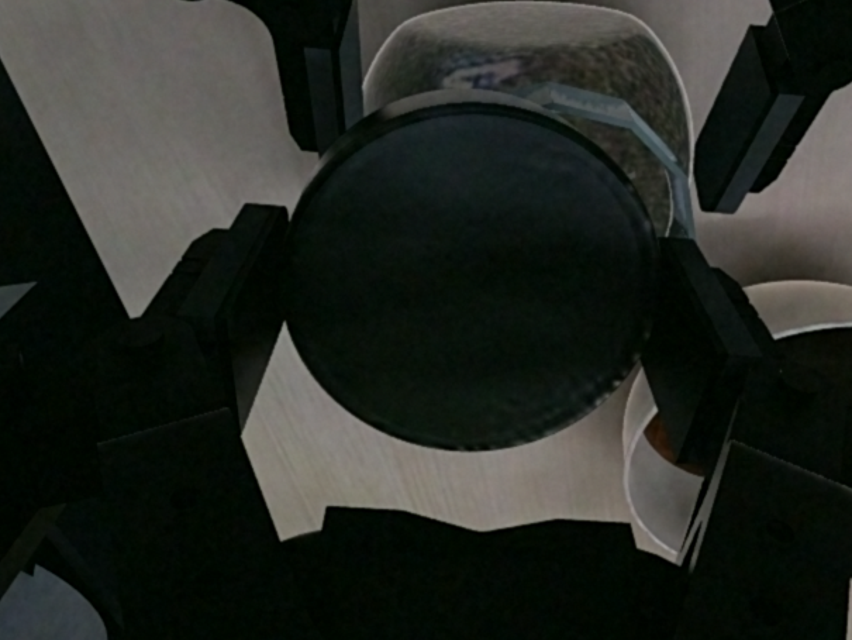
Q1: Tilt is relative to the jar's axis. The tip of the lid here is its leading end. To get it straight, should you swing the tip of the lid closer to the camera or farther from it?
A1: closer
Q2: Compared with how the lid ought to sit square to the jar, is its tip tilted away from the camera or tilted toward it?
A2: Away from the camera
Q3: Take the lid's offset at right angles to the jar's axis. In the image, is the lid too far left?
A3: Yes
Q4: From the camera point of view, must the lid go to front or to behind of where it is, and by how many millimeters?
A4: To behind, 2.3 mm
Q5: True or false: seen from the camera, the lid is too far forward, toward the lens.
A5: True
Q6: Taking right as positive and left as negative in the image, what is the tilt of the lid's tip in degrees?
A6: -3°
